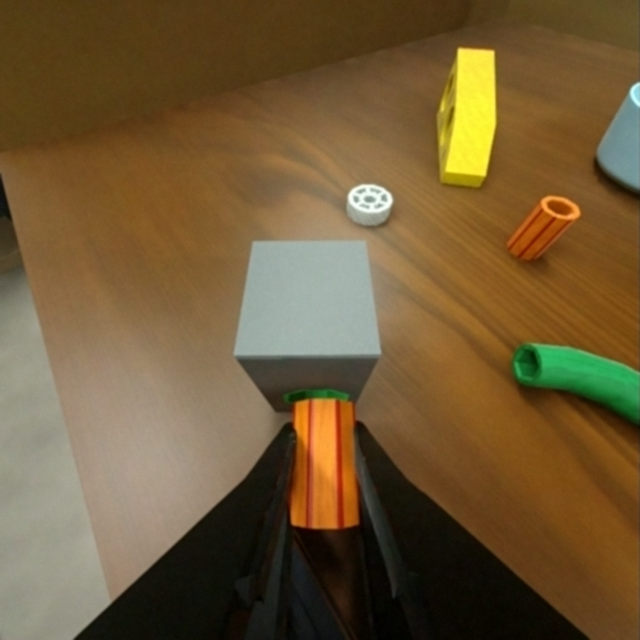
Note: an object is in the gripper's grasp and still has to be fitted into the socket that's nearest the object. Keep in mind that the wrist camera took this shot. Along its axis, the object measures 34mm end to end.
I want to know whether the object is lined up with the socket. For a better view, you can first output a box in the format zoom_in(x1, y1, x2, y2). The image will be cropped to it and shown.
zoom_in(200, 310, 470, 580)
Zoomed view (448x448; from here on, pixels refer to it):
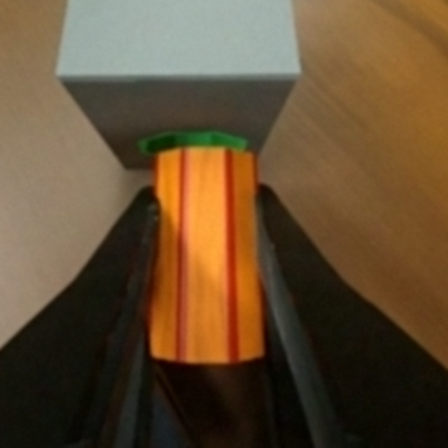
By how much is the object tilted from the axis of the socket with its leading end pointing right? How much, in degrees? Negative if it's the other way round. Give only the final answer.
1
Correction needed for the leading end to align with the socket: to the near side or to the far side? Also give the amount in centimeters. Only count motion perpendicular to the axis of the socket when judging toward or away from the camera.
1.07 cm to the far side
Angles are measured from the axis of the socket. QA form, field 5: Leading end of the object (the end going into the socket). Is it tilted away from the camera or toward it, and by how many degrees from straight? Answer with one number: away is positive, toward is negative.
-2°
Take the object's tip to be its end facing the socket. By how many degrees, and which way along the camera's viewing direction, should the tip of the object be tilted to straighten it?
2° away from the camera
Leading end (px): (205,157)
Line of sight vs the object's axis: 80 deg
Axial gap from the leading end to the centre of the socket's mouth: 0.48 cm
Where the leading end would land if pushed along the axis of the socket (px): (205,135)
